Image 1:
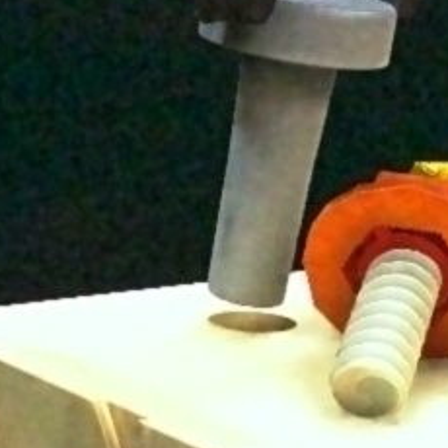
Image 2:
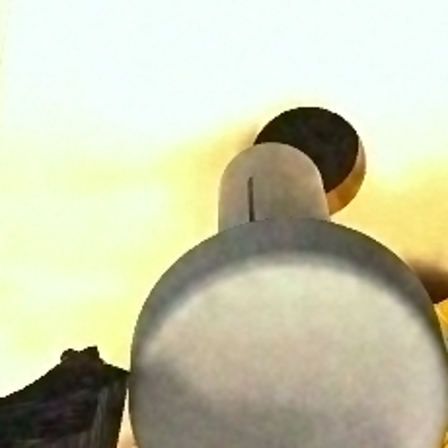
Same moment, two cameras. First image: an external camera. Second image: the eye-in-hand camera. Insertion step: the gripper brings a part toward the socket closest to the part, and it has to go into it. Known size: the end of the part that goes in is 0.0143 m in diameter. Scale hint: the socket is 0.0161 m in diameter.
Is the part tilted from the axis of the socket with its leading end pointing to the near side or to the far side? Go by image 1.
far side
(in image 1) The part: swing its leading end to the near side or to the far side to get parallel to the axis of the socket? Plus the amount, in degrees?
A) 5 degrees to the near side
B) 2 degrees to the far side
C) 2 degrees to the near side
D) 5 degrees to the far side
A
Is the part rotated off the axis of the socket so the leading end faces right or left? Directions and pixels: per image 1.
left
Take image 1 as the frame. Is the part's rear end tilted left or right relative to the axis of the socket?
right
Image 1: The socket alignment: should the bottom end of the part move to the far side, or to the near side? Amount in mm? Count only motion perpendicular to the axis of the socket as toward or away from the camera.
6 mm to the far side
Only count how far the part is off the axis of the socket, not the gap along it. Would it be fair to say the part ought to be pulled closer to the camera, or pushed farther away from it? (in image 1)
pushed
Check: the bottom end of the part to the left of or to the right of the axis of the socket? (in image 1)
left
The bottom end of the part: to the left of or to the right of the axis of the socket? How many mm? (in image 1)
2 mm left
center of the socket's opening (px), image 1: (252, 321)
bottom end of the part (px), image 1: (245, 295)
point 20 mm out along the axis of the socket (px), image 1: (259, 214)
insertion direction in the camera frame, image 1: [-0.04, 0.98, 0.20]
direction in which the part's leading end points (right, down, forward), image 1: [-0.14, 0.95, 0.29]
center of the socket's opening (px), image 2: (308, 163)
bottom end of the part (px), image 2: (270, 190)
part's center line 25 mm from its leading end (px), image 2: (278, 273)
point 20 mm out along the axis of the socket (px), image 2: (317, 201)
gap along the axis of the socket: 6 mm
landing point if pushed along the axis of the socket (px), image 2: (269, 179)
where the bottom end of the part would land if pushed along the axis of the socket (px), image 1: (243, 327)
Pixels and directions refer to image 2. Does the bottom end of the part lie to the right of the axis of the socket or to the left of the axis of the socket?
left
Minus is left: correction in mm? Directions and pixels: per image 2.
5 mm
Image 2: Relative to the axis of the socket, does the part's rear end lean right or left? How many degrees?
0 degrees
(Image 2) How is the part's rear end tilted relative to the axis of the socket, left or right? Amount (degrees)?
0 degrees
